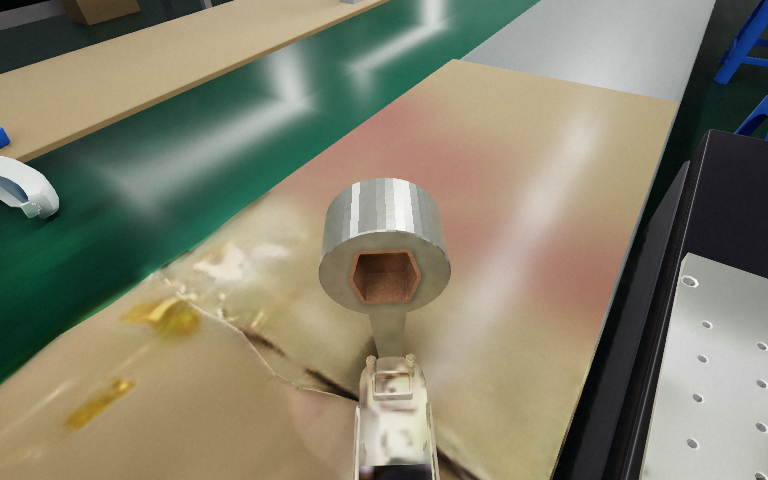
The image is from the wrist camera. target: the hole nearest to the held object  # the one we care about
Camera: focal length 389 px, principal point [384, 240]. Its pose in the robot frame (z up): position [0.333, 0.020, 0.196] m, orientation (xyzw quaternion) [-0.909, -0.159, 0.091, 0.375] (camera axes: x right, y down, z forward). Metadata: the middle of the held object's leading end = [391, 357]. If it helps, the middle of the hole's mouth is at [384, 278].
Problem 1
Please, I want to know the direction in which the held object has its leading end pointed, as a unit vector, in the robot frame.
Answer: [-0.37, 0.93, 0.03]

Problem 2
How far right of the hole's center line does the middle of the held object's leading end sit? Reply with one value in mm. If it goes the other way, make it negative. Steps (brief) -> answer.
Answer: Leading end at [391, 357], hole at [384, 278]
Gap along the axis ≈ 27.5 mm
Pushed straight in, it lands at [389, 306]
Its miss has a component of 3.6 px right
Scale that way ≈ 2.09 px/mm
Offset = 3.6 / 2.09 = 1.7 mm
So: 1.7

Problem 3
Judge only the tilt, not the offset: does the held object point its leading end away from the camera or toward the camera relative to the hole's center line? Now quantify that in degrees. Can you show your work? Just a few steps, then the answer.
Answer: Leading end at [391, 357]
30 mm back along its center line: [394, 428]
If it were straight, that would be at [394, 427]
The difference has a component of 0.8 px away from the camera
At about 0.94 px/mm, that's 0.8 / 0.94 = 0.9 mm
Its rear end leans asin(0.9 / 30) = 2° that way, so its leading end points toward the camera
So: Toward, 2°

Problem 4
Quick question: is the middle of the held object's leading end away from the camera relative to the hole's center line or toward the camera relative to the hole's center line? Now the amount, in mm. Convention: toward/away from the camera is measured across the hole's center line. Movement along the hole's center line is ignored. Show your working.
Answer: Leading end at [391, 357], hole at [384, 278]
Gap along the axis ≈ 27.5 mm
Pushed straight in, it lands at [389, 306]
Its miss has a component of 28.2 px away from the camera
Scale that way ≈ 1.29 px/mm
Offset = 28.2 / 1.29 = 21.9 mm
So: Away, 21.9 mm
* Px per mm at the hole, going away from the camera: 1.4
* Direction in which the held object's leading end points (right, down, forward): [-0.02, -0.72, 0.69]
